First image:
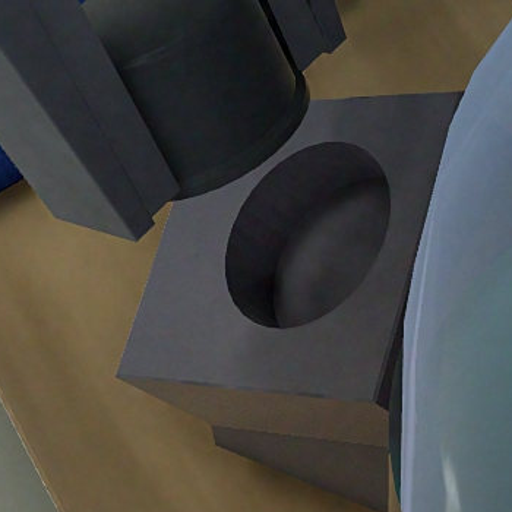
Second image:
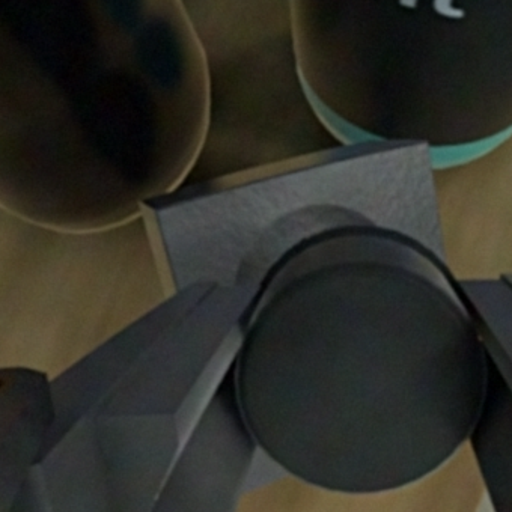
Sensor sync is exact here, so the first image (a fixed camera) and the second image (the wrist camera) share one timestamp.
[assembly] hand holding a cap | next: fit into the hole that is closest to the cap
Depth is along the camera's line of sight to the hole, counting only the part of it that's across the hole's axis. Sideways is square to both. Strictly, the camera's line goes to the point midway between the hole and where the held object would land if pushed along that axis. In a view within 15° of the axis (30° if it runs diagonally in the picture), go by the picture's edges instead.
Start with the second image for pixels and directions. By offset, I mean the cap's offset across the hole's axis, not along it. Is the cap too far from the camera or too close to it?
Too close to the camera, by 4.4 mm.

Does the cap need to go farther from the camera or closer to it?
Farther from the camera, by 4.4 mm.

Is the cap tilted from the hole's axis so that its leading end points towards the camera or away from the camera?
away

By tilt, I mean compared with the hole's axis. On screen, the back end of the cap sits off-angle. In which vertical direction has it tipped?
Down

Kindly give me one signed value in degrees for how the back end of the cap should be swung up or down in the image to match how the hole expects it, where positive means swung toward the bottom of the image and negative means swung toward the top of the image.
-14°
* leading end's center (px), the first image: (210, 130)
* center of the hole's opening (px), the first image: (305, 233)
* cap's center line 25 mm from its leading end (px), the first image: (145, 11)
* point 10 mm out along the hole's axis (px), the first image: (273, 210)
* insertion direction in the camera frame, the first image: [0.55, 0.36, 0.75]
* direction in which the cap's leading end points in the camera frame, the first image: [0.36, 0.69, 0.63]
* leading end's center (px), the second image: (358, 334)
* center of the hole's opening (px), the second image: (320, 294)
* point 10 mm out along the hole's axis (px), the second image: (338, 304)
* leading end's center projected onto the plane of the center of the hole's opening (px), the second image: (297, 296)
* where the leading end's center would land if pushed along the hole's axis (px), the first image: (316, 208)
